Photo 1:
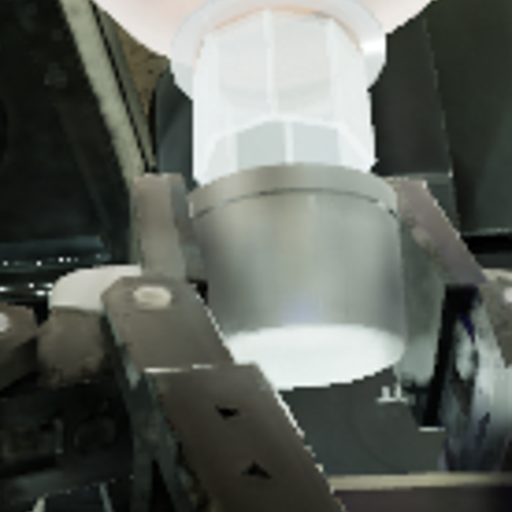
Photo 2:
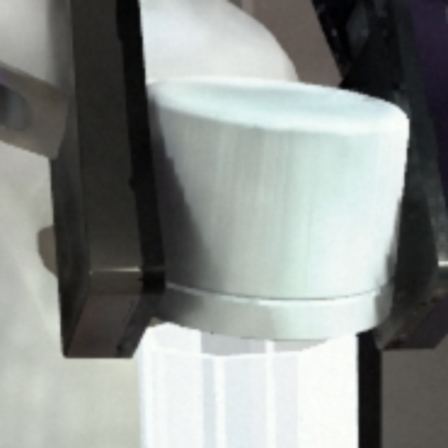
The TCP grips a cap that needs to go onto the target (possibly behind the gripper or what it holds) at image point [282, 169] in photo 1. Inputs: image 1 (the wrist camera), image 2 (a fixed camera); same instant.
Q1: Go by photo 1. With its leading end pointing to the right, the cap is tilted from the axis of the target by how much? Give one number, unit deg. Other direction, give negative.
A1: -2

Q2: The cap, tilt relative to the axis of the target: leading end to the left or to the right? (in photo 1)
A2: left

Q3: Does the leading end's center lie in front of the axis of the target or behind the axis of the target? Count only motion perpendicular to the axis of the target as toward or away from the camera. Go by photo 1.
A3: behind

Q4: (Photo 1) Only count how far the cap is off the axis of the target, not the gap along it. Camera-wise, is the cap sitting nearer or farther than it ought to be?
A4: farther

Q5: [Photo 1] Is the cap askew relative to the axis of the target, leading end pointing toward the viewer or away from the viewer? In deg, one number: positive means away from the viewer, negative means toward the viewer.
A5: -10

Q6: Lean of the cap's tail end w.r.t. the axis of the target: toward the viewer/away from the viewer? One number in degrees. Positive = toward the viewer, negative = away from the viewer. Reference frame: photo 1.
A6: -10
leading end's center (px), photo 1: (286,207)
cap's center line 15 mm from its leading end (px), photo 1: (294,304)
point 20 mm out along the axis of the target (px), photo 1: (288,287)
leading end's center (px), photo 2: (256,295)
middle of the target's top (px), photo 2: (245,333)
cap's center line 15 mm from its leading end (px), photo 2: (268,169)
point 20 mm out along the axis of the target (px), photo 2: (241,164)
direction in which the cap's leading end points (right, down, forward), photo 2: [-0.12, 0.95, 0.29]
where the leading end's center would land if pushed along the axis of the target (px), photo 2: (257,336)
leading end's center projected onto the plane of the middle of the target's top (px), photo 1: (285,180)

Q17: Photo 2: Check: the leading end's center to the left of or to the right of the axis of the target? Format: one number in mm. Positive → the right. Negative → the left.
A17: 1.5

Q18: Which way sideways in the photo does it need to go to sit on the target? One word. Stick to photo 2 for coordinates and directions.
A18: left

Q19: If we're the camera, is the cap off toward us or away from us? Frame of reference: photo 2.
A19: toward us

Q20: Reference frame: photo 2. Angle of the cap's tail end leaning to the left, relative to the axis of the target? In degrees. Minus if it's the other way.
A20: -6

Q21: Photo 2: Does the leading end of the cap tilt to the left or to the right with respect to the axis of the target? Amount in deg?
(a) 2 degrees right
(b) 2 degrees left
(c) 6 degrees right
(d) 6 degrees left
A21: d
